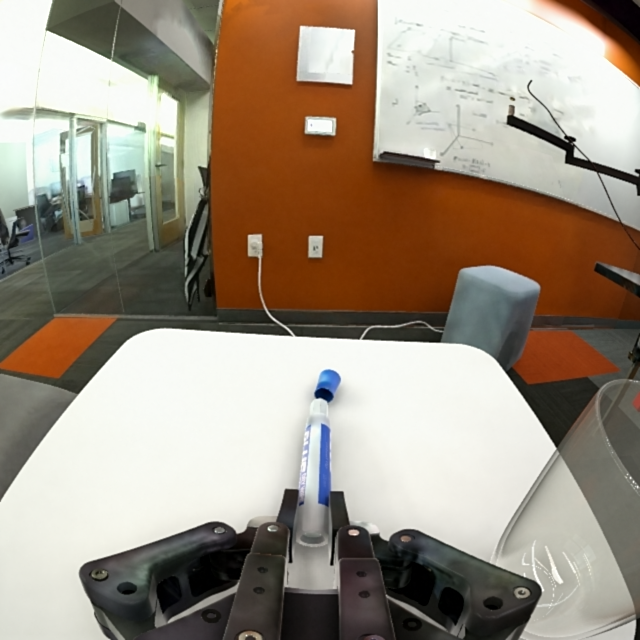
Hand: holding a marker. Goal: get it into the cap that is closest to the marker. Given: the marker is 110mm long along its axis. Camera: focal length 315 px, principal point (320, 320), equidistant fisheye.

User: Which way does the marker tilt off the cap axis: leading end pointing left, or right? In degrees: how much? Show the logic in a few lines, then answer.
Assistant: Leading end at (319, 405)
50 mm back along its center line: (316, 453)
If it were straight, that would be at (300, 455)
The difference has a component of 14.6 px right
At about 1.64 px/mm, that's 14.6 / 1.64 = 8.9 mm
Its tail end leans asin(8.9 / 50) = 10° that way, so its leading end points left
Answer: 10° left
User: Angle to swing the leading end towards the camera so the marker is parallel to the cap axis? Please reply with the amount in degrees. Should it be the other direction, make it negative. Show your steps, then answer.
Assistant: Leading end at (319, 405)
50 mm back along its center line: (316, 453)
If it were straight, that would be at (300, 455)
The difference has a component of 6.2 px closer to the camera
At about 0.99 px/mm, that's 6.2 / 0.99 = 6.3 mm
Its tail end leans asin(6.3 / 50) = 7° that way, so its leading end points farther from the camera
Answer: 7
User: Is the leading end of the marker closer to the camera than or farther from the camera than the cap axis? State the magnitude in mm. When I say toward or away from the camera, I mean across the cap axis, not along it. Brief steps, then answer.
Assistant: Leading end at (319, 405), cap at (323, 395)
Gap along the axis ≈ 17.1 mm
Pushed straight in, it lands at (324, 391)
Its miss has a component of 3.7 px closer to the camera
Scale that way ≈ 0.97 px/mm
Offset = 3.7 / 0.97 = 3.8 mm
Answer: 3.8 mm closer
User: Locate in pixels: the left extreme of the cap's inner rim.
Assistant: (315, 392)
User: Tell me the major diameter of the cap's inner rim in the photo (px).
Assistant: 18
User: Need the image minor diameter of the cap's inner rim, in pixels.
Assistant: 13
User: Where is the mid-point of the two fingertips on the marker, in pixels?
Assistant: (313, 507)
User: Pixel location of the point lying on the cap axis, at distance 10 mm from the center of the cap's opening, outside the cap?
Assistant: (320, 403)
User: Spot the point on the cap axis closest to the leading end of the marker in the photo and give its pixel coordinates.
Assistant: (318, 409)
